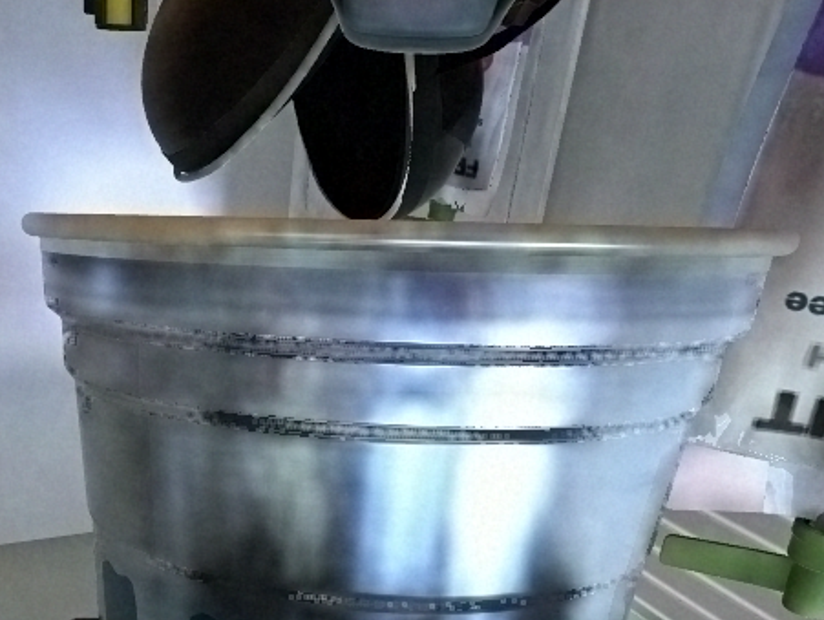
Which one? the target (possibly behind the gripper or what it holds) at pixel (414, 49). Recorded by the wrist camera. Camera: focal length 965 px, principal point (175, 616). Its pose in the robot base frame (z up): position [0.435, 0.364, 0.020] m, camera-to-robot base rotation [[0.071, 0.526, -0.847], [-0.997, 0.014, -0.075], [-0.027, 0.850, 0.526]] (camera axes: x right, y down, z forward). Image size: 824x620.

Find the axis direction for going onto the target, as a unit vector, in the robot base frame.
[0.00, 0.00, -1.00]
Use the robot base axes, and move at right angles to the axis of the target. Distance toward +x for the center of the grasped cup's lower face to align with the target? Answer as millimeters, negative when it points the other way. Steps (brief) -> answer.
Move to the right ≈ 0.8 mm, along [0.28, -0.96, 0.00]
Move away from the viewer ≈ 4.7 mm, along [-0.96, -0.28, 0.00]
x: 0.8 × 0.28 + 4.7 × -0.96 = -4.3 mm
Answer: -4.3
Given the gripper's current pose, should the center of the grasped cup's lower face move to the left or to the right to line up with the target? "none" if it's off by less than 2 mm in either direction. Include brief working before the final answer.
Leading end at (384, 219), target at (414, 49)
Gap along the axis ≈ 19.5 mm
Pushed straight on, it lands at (407, 49)
Its miss has a component of 6.6 px to the left
Scale that way ≈ 8.15 px/mm
Offset = 6.6 / 8.15 = 0.8 mm
Answer: none
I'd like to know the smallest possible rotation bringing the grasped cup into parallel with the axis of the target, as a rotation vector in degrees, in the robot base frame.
[0, -9, 0]
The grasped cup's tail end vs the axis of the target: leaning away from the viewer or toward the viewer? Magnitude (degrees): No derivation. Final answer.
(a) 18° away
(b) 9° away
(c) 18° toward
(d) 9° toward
d
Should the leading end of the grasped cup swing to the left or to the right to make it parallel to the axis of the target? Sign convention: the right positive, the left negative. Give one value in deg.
2
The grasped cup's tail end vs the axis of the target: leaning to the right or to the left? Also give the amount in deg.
right, 2°
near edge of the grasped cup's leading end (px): (380, 218)
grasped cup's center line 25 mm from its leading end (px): (366, 408)
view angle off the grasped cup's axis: 90°
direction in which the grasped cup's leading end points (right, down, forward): [0.02, -0.92, -0.38]
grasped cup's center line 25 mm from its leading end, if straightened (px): (360, 400)
